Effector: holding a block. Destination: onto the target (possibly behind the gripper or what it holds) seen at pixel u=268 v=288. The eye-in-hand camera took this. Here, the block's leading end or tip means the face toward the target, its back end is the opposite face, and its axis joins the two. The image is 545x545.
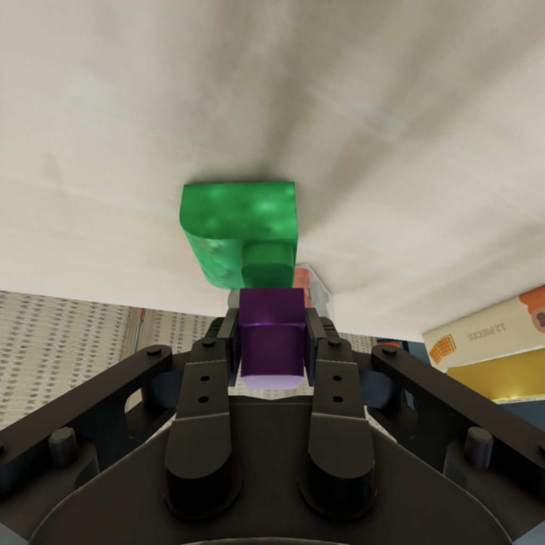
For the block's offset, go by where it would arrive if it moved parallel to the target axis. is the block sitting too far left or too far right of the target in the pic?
too far right

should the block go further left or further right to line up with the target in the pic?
further left

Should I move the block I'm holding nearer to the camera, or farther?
I should move it nearer.

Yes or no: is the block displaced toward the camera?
No

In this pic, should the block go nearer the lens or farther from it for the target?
Nearer
